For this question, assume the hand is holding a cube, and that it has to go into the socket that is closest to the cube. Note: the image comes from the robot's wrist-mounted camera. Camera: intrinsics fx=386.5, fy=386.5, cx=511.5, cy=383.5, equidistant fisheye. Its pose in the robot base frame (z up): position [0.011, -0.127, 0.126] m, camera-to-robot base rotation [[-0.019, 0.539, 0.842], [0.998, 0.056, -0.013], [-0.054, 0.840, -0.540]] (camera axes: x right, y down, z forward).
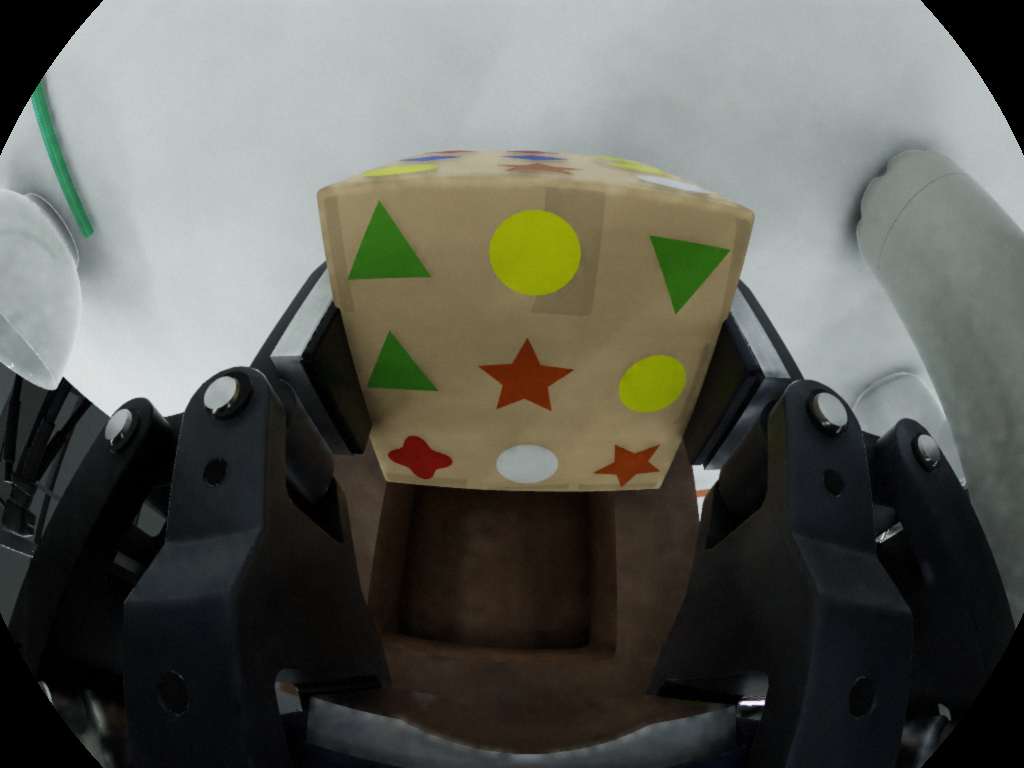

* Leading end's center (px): (523,404)
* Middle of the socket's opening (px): (495,542)
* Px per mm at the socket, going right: 4.1
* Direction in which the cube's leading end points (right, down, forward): [-0.03, 0.79, 0.61]
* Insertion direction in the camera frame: [-0.02, 0.54, 0.84]
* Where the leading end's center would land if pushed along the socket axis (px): (520,432)
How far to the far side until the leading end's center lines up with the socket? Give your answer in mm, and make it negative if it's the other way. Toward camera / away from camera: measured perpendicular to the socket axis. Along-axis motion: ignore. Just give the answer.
-30
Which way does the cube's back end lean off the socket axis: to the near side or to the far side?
Far side
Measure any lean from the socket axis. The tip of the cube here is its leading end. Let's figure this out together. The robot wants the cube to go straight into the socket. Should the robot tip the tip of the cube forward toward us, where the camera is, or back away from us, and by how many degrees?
Back away from us, 20 degrees.
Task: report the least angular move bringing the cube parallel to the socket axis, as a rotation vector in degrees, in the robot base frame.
[0, 20, -1]
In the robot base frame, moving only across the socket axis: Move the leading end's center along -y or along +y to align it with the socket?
-y
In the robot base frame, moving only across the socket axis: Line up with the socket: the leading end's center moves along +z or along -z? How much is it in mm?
30 mm +z
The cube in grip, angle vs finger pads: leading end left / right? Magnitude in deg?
1° left
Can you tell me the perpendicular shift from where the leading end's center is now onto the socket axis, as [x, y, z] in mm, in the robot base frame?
[0.0, -4.8, 30.2]
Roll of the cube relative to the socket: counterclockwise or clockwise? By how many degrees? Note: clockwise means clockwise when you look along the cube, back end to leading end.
1° counterclockwise
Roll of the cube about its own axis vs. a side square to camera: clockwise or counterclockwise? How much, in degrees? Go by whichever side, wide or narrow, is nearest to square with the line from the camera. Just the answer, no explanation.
2° counterclockwise
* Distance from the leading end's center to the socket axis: 31 mm
